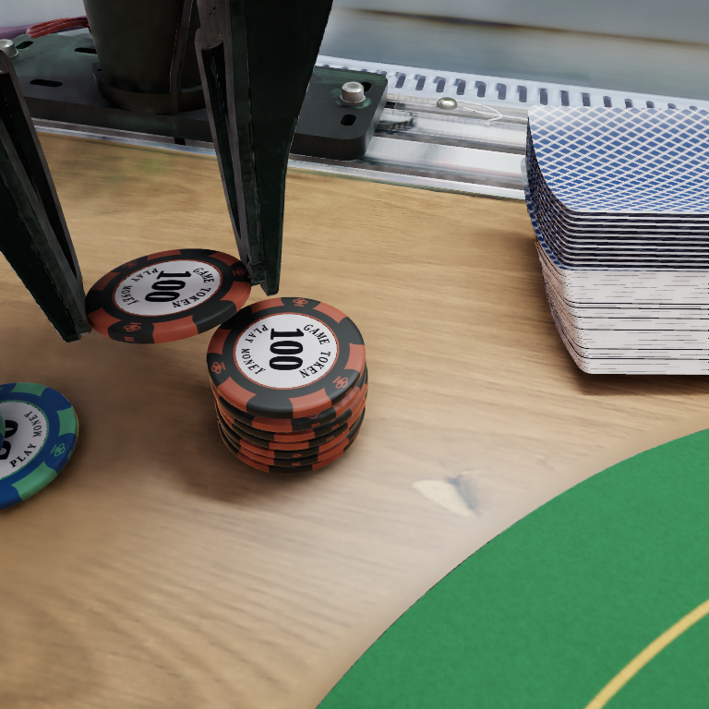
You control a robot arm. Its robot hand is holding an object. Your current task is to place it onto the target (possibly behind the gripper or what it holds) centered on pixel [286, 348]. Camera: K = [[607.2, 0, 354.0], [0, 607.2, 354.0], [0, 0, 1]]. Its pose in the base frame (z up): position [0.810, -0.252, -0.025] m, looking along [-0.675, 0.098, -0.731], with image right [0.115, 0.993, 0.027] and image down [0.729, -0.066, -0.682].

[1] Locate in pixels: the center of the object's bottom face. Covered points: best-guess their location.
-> (171,297)
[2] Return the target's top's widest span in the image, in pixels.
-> 160
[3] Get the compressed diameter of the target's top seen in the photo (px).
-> 116
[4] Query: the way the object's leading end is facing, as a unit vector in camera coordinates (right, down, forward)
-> [0.05, 0.79, 0.61]
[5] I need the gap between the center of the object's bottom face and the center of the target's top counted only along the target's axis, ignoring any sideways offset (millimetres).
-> 9
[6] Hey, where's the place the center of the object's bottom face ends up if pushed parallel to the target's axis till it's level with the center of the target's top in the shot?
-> (178,324)
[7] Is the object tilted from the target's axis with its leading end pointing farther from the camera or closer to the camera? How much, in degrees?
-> 10 degrees closer
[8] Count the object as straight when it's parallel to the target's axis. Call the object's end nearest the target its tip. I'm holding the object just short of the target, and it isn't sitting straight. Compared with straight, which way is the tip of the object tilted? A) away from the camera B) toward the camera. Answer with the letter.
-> B
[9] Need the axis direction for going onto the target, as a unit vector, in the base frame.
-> [0.00, 0.00, -1.00]
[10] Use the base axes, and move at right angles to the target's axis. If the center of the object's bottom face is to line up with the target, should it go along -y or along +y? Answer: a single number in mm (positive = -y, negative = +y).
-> -27
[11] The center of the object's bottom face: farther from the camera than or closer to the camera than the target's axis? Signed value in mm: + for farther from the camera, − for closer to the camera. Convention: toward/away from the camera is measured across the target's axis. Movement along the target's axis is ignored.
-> +15
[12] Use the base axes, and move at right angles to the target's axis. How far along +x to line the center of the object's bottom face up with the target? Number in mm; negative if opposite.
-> +11
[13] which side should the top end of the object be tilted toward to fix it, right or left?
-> right
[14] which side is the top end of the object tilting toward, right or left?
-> left
